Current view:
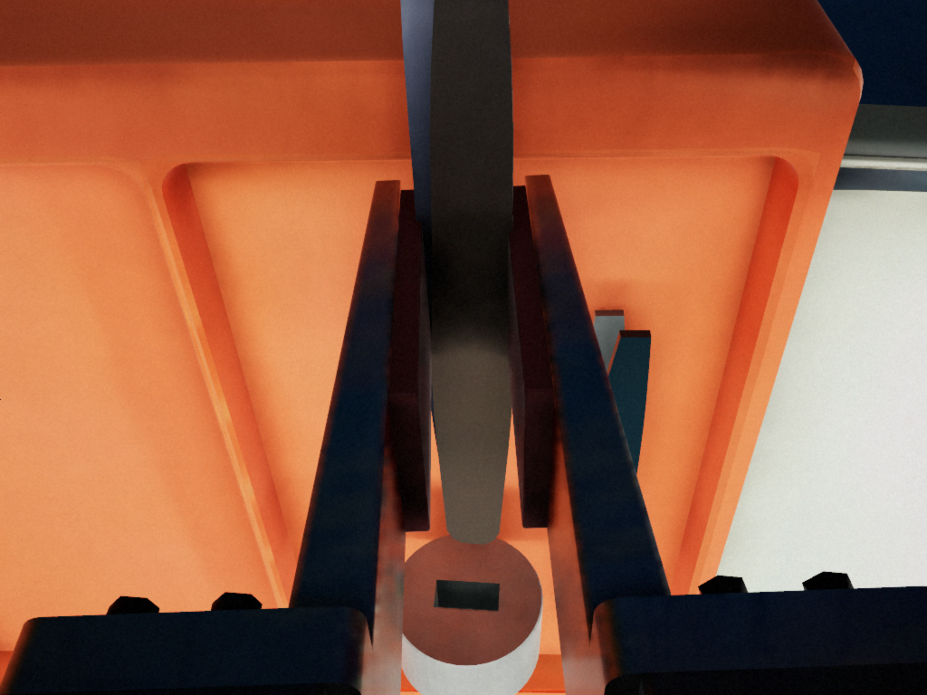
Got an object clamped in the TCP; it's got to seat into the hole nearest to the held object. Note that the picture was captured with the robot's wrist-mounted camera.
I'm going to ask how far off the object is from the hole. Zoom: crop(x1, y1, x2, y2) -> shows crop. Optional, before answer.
crop(300, 375, 620, 695)
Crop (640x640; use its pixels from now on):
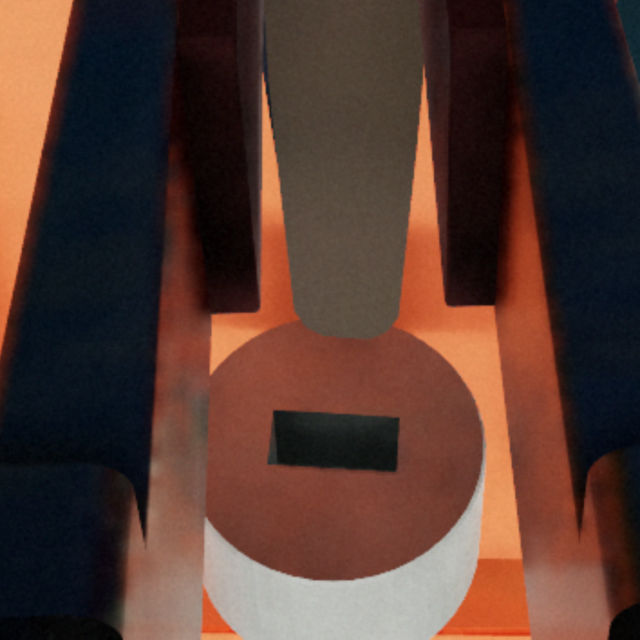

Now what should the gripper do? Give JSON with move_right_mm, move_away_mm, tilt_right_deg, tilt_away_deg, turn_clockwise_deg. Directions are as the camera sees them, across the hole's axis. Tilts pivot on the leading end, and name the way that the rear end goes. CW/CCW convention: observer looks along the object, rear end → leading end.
{"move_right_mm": -1.7, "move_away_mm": 1.5, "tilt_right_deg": 0, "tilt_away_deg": 2, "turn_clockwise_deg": 0}
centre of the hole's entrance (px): (334, 440)
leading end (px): (347, 322)
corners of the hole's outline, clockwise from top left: (273, 409), (399, 416), (396, 472), (267, 464)
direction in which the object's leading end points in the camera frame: [0.03, 0.71, 0.71]
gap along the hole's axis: 23.1 mm
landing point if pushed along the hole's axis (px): (350, 452)
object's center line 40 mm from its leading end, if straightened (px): (341, 28)
